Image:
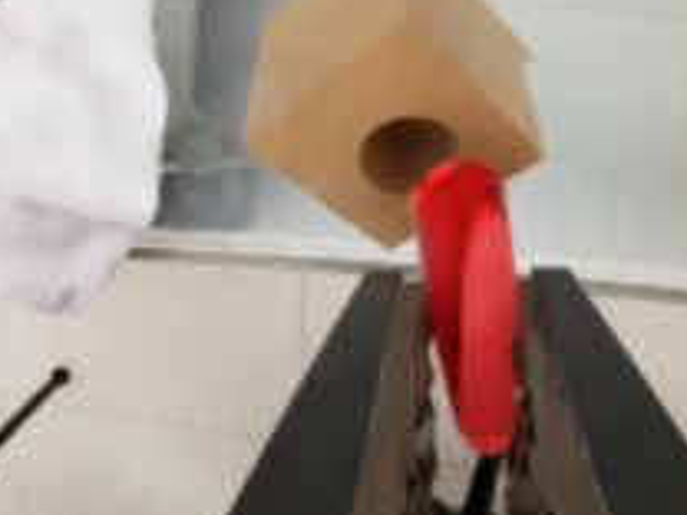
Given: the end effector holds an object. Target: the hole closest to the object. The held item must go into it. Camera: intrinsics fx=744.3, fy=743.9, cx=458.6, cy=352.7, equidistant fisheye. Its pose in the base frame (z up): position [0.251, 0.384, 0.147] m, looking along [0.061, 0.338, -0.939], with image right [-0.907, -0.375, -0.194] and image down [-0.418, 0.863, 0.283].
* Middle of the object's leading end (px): (458, 197)
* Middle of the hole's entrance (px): (411, 158)
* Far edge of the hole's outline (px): (415, 195)
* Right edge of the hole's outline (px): (463, 153)
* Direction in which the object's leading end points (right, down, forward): [-0.09, -0.82, 0.57]
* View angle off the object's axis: 43.4 degrees
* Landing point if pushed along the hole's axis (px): (454, 167)
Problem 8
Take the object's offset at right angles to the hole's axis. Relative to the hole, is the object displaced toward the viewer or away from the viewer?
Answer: Away from the viewer
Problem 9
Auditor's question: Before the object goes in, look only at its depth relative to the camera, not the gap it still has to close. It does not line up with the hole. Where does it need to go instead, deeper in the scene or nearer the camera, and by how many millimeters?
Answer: Nearer the camera, 2 mm
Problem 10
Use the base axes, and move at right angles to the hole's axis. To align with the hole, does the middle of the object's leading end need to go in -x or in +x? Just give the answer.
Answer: +x
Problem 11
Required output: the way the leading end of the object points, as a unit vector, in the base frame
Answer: [0.46, -0.48, -0.75]
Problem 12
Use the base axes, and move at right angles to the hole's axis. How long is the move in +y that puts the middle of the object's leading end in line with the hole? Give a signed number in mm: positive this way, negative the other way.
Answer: 1
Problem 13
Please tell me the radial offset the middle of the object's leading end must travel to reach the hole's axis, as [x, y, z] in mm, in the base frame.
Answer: [4.9, 0.7, 2.5]
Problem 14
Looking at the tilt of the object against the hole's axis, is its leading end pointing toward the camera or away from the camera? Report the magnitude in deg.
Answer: Away, 0.9 degrees
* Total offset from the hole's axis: 6 mm
